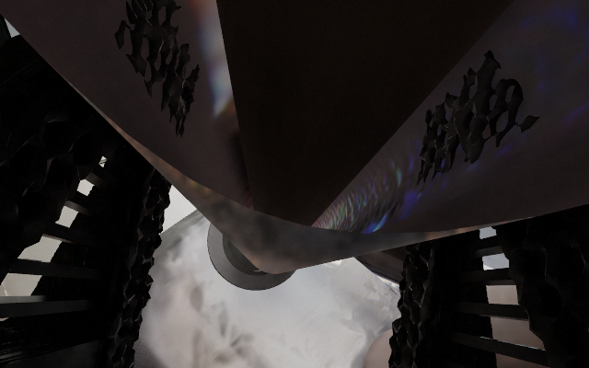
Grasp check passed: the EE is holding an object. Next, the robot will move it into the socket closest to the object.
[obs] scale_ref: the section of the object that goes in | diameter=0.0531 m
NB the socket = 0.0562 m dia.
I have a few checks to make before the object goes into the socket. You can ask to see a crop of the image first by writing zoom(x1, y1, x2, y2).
zoom(200, 170, 380, 350)
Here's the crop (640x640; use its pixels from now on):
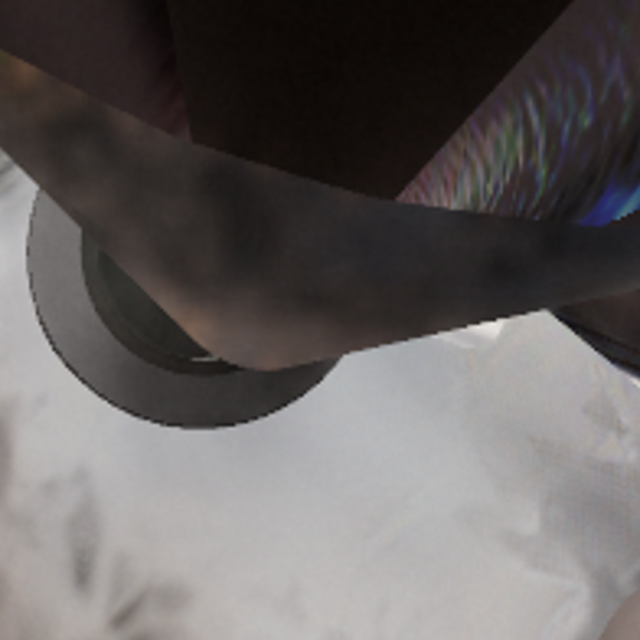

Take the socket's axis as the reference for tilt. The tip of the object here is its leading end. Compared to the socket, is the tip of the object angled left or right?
Right.

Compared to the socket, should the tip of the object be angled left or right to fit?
Left.

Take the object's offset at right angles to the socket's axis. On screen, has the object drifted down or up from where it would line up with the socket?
Down

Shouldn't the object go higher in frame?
Yes
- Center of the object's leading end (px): (268, 259)
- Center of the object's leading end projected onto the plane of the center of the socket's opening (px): (266, 260)

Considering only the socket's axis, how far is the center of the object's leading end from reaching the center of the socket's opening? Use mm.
Hard to tell from nearly end-on: about 0 to 8 mm. A look from the side would settle it.
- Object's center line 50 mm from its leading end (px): (275, 234)
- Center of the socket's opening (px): (208, 243)
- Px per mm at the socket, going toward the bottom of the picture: 4.0

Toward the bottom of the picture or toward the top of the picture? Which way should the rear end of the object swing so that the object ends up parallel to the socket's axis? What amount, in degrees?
Down, 2°
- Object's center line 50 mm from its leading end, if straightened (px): (300, 242)
